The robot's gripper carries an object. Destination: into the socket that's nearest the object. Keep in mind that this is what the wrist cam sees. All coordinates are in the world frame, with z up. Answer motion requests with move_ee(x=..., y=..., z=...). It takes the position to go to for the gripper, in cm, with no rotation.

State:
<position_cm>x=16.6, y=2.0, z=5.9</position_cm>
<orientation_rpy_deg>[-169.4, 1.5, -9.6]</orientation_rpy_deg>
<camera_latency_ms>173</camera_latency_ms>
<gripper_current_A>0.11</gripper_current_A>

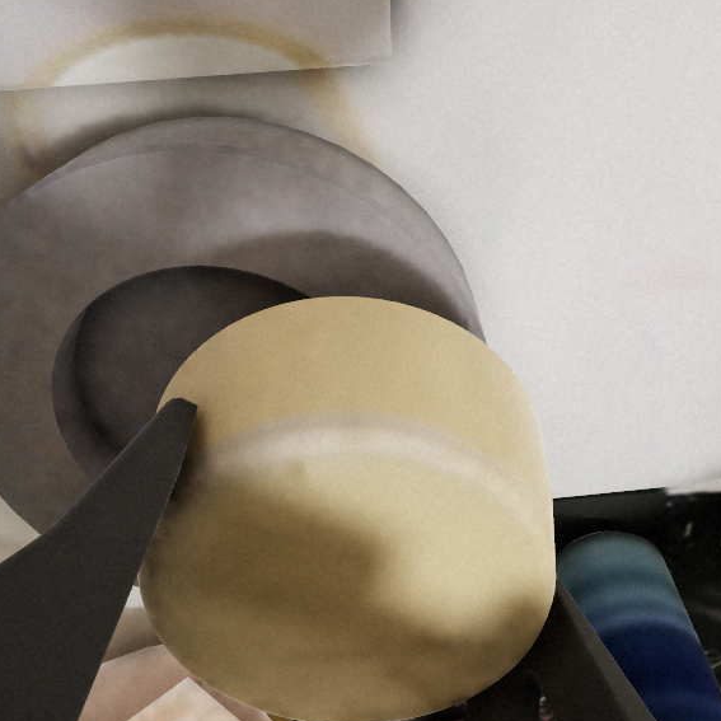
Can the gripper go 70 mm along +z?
move_ee(x=16.6, y=2.0, z=12.9)

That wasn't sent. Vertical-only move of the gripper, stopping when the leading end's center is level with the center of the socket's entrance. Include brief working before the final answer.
Now at x=16.6, y=2.0, z=5.9
Move by x=0.0, y=0.0, z=-2.3
x: 16.6 + 0.0 = 16.6
y: 2.0 + 0.0 = 2.0
z: 5.9 - 2.3 = 3.6
Answer: move_ee(x=16.6, y=2.0, z=3.6)
